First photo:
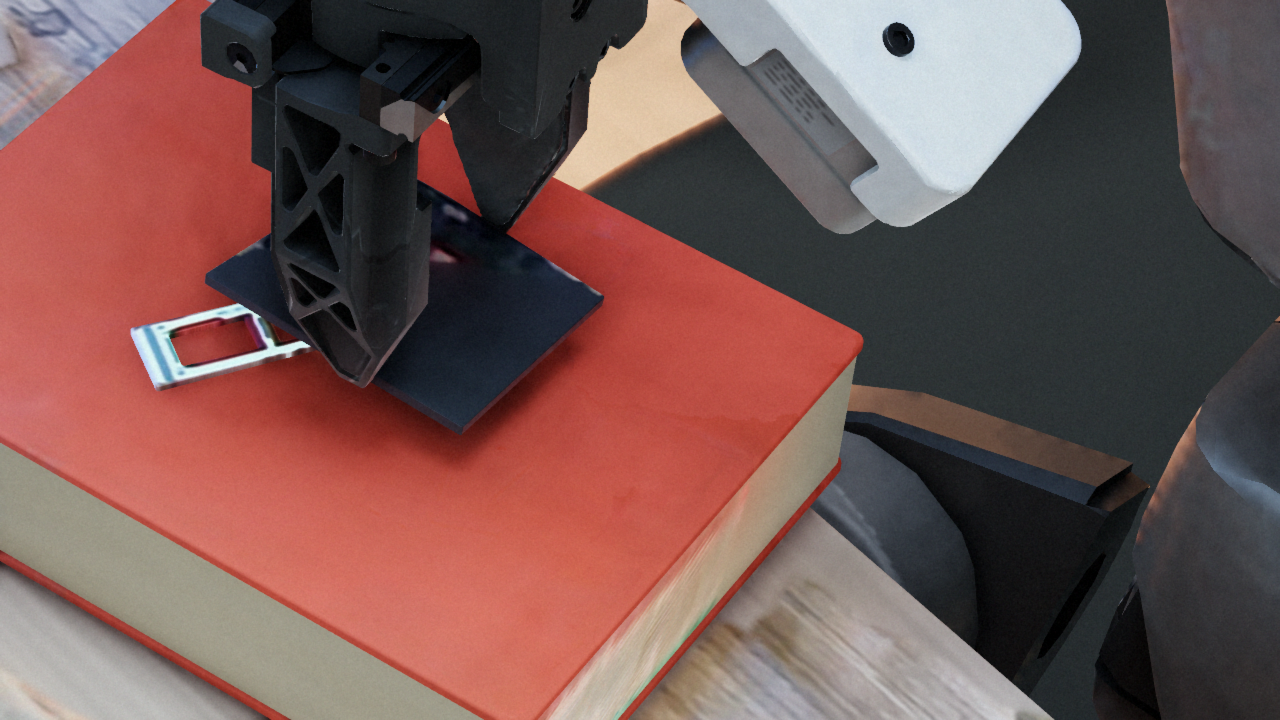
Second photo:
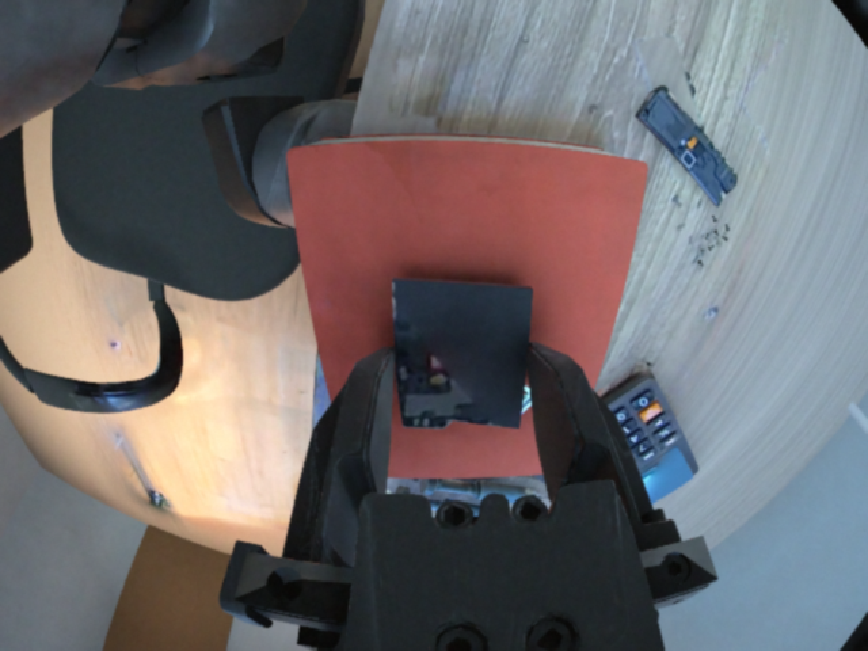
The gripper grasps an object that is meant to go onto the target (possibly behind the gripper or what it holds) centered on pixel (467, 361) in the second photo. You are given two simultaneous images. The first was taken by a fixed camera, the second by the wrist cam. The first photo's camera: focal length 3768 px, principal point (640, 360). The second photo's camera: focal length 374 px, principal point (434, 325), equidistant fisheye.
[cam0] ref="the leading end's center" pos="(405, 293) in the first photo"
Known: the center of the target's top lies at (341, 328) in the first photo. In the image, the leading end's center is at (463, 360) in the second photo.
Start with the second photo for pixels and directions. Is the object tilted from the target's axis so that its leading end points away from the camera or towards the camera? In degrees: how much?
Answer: away, 6.5 deg
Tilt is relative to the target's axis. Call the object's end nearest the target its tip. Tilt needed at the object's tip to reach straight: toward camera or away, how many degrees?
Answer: Toward, 6.5°
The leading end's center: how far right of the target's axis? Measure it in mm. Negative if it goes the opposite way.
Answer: -1.1
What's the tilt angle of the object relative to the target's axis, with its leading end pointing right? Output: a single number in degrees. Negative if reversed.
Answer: -1.0
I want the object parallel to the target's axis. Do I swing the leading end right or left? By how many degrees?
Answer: right, 1.0 deg
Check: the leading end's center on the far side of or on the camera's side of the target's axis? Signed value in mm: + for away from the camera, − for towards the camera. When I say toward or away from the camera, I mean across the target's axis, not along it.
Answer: -12.4
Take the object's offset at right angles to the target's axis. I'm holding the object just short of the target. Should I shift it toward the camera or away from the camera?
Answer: I should shift it away from the camera.
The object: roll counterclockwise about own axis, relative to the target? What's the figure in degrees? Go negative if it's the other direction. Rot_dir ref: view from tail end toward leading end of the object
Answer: -0.8
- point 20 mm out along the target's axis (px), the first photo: (343, 254)
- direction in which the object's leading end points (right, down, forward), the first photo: [-0.17, 0.62, 0.77]
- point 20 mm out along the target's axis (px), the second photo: (471, 397)
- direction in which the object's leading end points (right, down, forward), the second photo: [-0.01, -0.44, 0.90]
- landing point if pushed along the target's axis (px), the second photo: (460, 335)
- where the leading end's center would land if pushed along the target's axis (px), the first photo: (402, 347)
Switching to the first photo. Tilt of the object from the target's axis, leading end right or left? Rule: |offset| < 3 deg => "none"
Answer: left
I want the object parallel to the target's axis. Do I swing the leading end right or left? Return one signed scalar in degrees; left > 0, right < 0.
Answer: -5.4
